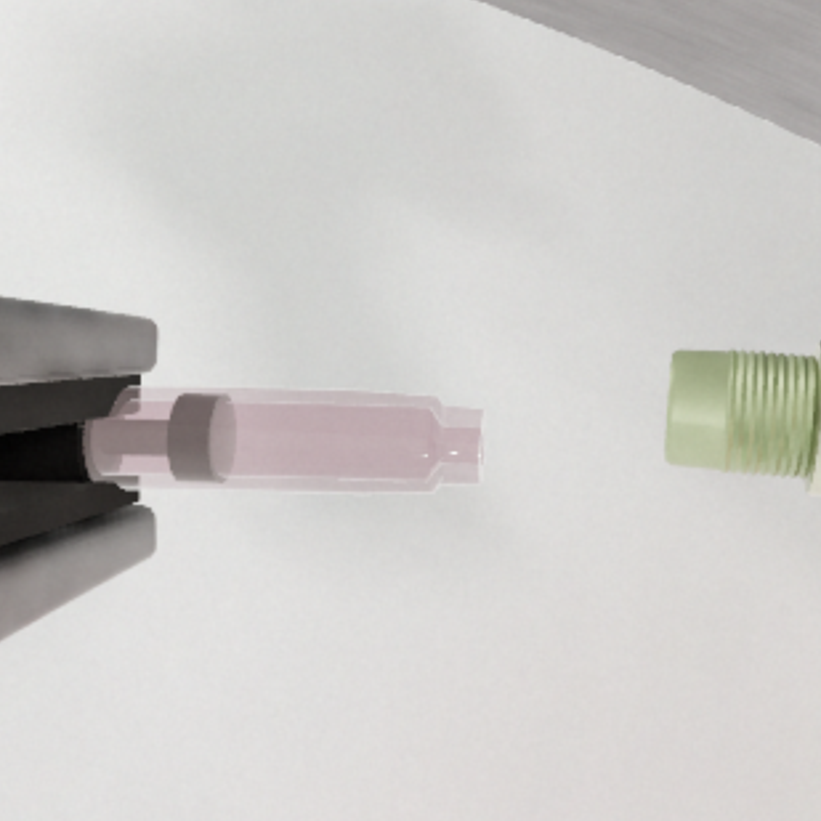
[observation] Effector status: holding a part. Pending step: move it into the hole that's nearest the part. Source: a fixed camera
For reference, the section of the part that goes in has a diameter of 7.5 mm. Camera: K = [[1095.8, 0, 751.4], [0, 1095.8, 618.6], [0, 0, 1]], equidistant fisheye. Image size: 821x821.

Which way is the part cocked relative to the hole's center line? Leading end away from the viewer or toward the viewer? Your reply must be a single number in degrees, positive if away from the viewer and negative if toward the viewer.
+6
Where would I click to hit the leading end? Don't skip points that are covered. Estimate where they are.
[482, 446]
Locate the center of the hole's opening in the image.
[668, 407]
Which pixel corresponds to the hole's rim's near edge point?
[667, 406]
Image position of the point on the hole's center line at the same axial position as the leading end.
[486, 397]
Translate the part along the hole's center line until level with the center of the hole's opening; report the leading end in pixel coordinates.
[665, 456]
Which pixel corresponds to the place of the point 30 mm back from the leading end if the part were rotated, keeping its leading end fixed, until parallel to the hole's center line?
[118, 435]
